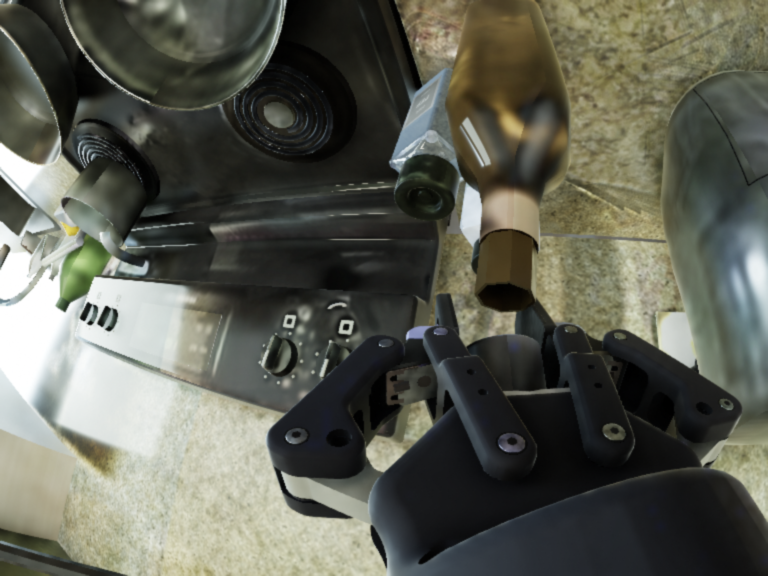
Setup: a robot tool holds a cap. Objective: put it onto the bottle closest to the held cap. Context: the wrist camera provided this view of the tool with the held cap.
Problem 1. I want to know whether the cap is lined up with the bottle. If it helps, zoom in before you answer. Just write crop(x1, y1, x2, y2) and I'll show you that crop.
crop(410, 250, 570, 410)
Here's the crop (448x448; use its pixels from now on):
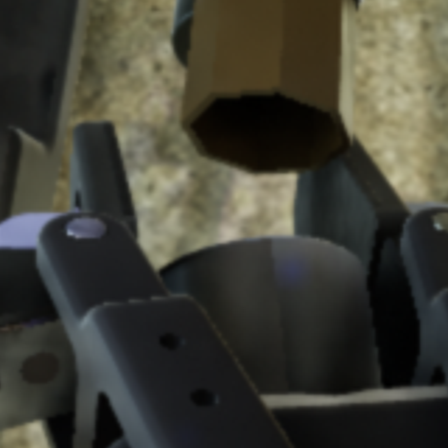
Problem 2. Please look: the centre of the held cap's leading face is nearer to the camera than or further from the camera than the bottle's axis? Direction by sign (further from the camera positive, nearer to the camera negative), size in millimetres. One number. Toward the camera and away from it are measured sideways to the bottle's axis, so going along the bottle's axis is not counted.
0.1
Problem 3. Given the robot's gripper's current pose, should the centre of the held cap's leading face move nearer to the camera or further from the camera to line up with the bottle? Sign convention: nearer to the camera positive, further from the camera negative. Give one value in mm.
0.1
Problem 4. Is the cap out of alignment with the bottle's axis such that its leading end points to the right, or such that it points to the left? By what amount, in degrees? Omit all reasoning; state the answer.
11.9° left
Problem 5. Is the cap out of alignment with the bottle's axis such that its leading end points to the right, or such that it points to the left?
Left
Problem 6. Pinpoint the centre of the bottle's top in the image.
(266, 134)
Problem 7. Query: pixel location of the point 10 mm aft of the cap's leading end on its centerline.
(259, 351)
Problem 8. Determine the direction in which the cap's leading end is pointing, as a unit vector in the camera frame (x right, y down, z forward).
[0.04, -0.83, 0.56]
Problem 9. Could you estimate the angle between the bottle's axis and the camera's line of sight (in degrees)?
60.0
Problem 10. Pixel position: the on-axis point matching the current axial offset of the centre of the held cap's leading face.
(252, 282)
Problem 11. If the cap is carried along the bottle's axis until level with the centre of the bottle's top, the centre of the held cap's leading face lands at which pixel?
(266, 134)
